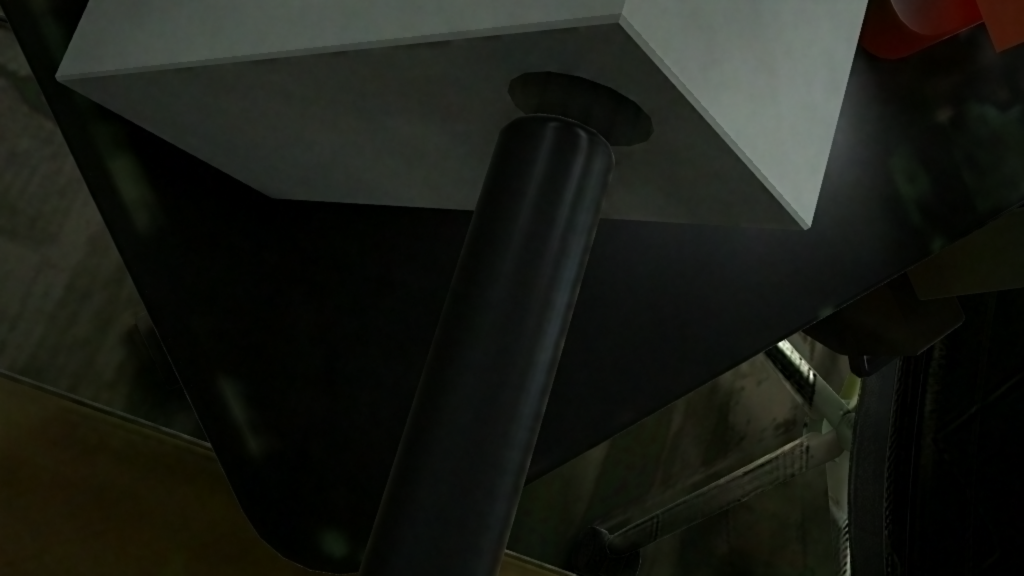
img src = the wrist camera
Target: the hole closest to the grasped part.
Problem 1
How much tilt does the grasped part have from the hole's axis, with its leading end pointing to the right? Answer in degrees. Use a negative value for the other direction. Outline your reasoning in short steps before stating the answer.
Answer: Leading end at [561, 134]
30 mm back along its center line: [463, 462]
If it were straight, that would be at [456, 461]
The difference has a component of 6.8 px to the right
At about 12.21 px/mm, that's 6.8 / 12.21 = 0.6 mm
Its rear end leans asin(0.6 / 30) = 1° that way, so its leading end points to the left
=> -1

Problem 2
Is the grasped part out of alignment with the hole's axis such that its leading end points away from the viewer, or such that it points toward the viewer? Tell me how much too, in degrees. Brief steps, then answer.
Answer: If it were straight, the grasped part would be seen about 68° from end-on
It's seen about 66° from end-on
Its rear end leans 68 - 66 = 2° toward the viewer, so its leading end points away from the viewer
=> away, 2°

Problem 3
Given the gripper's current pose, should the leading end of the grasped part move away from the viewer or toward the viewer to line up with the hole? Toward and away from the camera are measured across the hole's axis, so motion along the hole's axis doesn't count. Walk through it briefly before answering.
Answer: Leading end at [561, 134], hole at [580, 111]
Gap along the axis ≈ 3.9 mm
Pushed straight in, it lands at [574, 95]
Its miss has a component of 12.8 px toward the viewer
Scale that way ≈ 4.5 px/mm
Offset = 12.8 / 4.5 = 2.8 mm
=> away

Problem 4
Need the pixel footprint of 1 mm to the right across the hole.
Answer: 10.8

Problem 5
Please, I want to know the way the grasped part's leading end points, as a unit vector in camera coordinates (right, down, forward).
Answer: [0.28, -0.93, 0.24]

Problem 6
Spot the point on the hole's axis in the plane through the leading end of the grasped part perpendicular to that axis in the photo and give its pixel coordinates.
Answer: [568, 148]

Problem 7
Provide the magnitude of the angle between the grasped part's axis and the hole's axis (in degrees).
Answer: 2°
